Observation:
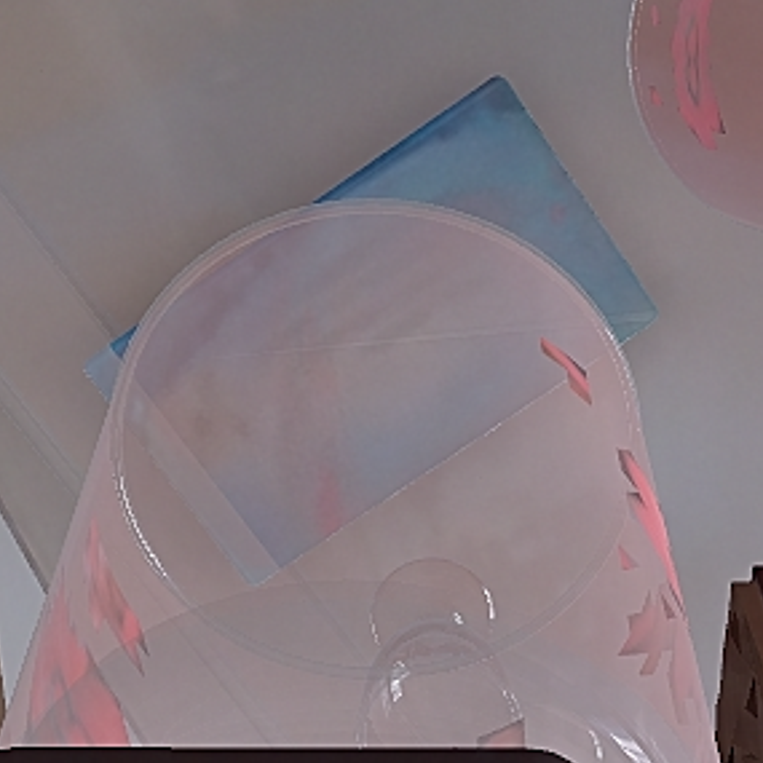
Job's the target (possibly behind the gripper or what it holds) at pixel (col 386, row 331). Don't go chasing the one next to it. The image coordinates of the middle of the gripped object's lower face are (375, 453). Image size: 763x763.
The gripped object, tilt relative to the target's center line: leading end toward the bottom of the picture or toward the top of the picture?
up
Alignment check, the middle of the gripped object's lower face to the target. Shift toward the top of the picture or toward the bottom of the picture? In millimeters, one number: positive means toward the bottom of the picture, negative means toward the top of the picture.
-0.4
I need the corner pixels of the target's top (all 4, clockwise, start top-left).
(106, 344), (502, 68), (666, 317), (279, 574)
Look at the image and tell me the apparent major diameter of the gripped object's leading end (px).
531
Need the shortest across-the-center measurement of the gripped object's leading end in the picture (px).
475
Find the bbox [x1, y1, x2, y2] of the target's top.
[106, 68, 666, 574]
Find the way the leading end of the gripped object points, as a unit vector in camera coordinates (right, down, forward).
[-0.01, -0.39, 0.92]
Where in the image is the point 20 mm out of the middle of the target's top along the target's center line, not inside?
(386, 354)
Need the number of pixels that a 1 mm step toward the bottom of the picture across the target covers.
5.5
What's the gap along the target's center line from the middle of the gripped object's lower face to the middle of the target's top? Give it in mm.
Can't tell exactly from nearly end-on: probably 73 to 100 mm. A side view would help.
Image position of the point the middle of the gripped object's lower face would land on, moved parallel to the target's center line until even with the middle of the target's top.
(381, 333)
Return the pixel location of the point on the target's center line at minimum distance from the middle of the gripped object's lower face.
(382, 450)
